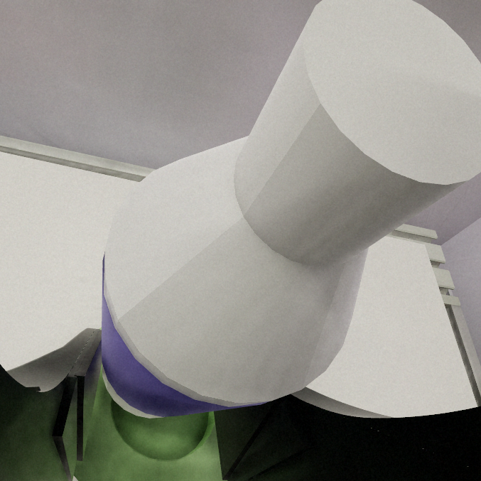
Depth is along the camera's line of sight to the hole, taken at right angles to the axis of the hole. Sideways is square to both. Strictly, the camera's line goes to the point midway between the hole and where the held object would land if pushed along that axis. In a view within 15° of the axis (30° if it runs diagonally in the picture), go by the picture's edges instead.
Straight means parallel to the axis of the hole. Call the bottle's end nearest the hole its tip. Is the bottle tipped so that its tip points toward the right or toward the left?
Its tip points toward the left.
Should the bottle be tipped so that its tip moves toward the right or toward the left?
Its tip should move toward the right.
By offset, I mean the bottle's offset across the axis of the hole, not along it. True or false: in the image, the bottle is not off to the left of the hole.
False
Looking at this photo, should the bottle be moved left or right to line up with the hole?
It should be moved right.
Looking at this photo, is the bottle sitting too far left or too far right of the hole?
It's sitting too far left.
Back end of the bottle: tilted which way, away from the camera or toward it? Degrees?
Toward the camera, 9°
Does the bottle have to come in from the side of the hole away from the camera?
Yes
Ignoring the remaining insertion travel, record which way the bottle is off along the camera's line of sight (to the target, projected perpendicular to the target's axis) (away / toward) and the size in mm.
Away, 10 mm
